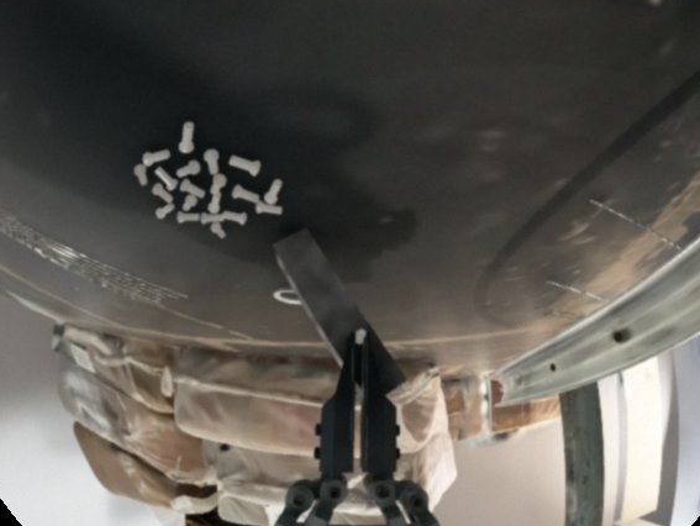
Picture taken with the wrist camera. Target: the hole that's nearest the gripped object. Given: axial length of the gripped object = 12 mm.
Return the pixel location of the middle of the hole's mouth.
(352, 341)
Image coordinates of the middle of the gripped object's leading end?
(358, 337)
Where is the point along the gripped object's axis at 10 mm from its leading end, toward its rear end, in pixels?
(361, 334)
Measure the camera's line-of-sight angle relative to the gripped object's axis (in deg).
11 degrees
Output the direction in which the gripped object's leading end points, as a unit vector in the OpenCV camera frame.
[-0.09, 0.46, 0.88]
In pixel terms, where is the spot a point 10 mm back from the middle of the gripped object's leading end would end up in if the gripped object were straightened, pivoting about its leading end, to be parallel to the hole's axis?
(361, 333)
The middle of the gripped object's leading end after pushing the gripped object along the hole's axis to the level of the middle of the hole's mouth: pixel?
(357, 339)
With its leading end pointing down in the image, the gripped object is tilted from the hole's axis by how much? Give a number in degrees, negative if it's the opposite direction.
-1
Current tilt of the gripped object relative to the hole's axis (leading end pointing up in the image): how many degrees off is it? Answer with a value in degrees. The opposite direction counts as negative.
1
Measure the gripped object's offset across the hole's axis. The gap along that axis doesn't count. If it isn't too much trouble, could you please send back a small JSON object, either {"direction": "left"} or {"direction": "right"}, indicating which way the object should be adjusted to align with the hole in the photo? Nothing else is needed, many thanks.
{"direction": "left"}
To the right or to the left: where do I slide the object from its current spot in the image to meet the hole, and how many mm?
To the left, 2 mm
